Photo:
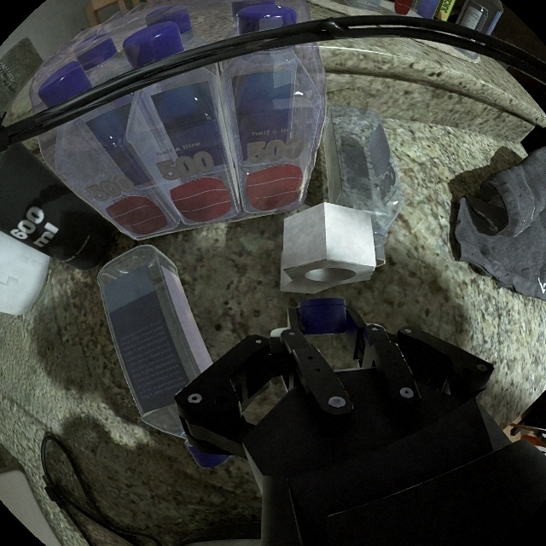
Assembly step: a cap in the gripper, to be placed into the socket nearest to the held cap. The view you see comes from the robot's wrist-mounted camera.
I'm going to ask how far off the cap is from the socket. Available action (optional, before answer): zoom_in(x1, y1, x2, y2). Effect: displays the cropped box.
zoom_in(270, 240, 390, 360)
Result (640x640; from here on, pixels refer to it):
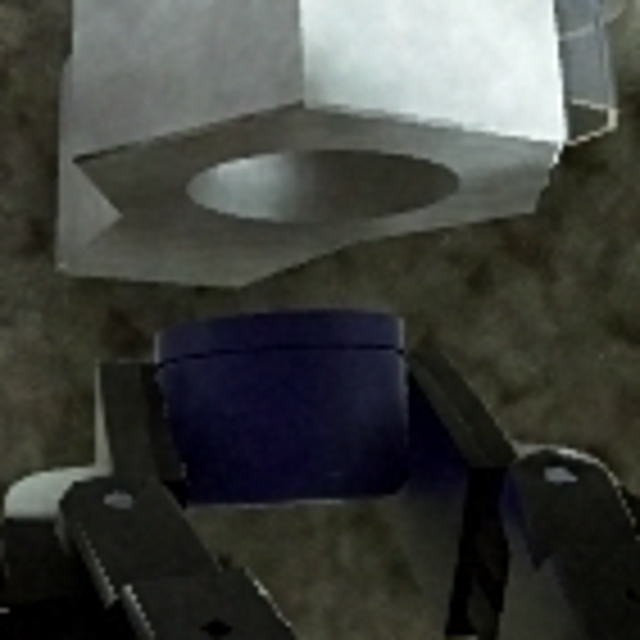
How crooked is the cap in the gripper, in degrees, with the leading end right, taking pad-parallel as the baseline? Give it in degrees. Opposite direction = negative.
-0.2
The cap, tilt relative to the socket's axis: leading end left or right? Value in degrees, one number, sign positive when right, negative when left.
-3.1
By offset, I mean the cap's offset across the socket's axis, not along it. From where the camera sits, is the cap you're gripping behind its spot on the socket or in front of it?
Behind
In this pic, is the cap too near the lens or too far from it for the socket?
Too far
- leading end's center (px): (278, 330)
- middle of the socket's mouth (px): (324, 189)
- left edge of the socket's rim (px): (187, 192)
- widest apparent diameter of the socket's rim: 273 px
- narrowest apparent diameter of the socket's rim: 71 px
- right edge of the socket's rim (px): (460, 186)
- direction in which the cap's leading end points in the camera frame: [-0.02, -0.96, 0.26]
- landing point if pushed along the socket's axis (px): (277, 210)
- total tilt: 3.2°
